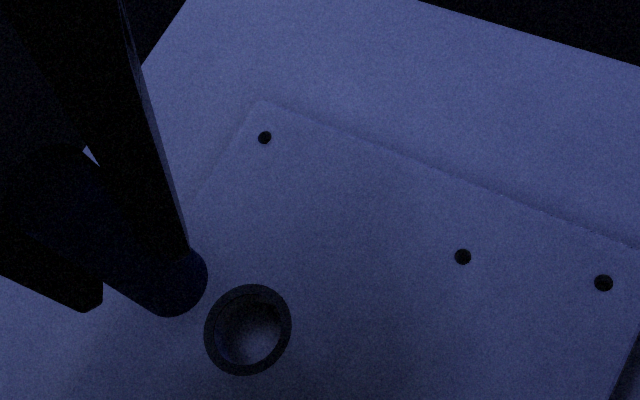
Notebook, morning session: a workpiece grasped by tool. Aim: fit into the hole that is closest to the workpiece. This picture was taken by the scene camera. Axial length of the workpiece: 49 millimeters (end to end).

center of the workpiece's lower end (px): (174, 282)
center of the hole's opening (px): (246, 328)
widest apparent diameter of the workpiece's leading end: 75 px
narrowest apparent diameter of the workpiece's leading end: 62 px
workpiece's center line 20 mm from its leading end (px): (130, 249)
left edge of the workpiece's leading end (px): (141, 285)
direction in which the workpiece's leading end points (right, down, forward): [0.26, 0.42, 0.87]
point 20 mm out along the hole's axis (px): (213, 305)
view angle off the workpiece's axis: 32°
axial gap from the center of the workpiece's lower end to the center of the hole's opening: 19.8 mm
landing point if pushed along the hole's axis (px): (210, 307)
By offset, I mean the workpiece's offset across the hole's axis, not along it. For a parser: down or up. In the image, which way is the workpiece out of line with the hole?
up
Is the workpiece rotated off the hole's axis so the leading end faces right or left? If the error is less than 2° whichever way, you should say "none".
none
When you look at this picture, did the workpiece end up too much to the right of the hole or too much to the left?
left
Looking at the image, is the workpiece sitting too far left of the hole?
Yes
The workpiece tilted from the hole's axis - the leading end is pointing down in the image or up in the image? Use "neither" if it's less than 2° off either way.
neither
